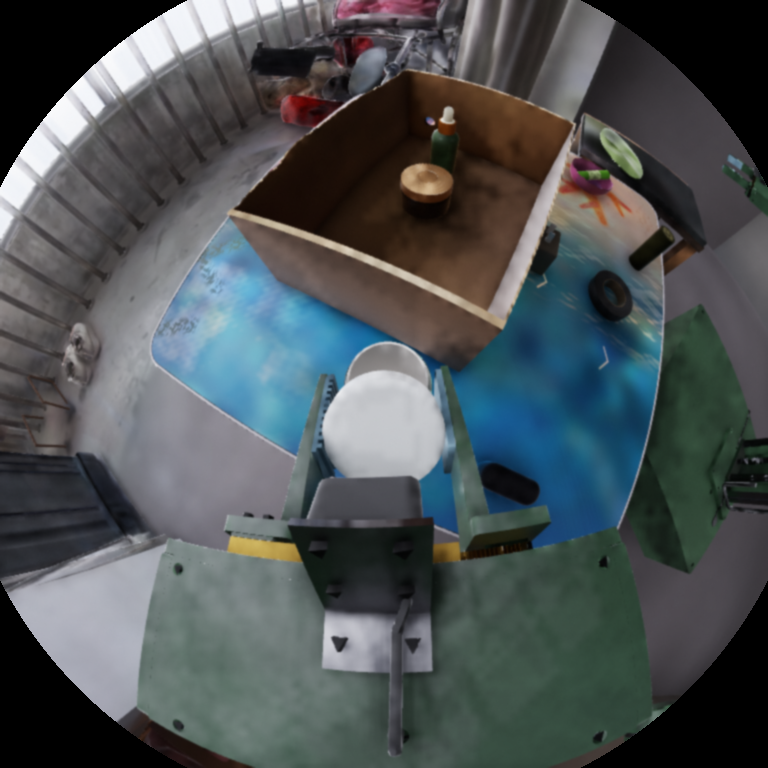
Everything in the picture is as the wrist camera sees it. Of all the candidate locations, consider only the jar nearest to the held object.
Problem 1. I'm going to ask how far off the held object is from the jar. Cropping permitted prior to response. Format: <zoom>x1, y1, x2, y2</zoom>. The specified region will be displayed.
<zoom>210, 230, 480, 500</zoom>
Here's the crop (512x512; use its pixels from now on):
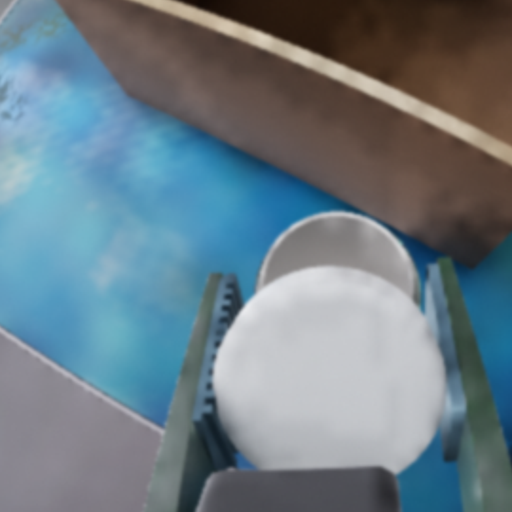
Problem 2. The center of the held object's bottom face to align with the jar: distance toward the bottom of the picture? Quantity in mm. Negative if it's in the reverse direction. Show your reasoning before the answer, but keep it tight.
Lower end at (331, 369), jar at (336, 285)
Gap along the axis ≈ 18.6 mm
Pushed straight on, it lands at (334, 372)
Its miss has a component of 87.4 px toward the bottom of the picture
Scale that way ≈ 3.66 px/mm
Offset = 87.4 / 3.66 = 23.9 mm
Answer: -23.9
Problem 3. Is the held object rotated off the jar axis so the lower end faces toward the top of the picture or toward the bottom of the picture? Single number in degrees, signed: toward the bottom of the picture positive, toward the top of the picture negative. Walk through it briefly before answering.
Lower end at (331, 369)
10 mm back along its center line: (329, 387)
If it were straight, that would be at (329, 367)
The difference has a component of 19.8 px toward the bottom of the picture
At about 4.55 px/mm, that's 19.8 / 4.55 = 4.4 mm
Its top leans asin(4.4 / 10) = 26° that way, so its lower end points toward the top of the picture
Answer: -26
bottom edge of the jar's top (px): (336, 364)
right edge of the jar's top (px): (414, 285)
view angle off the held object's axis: 23°
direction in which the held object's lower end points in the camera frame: [0.04, -0.26, 0.96]
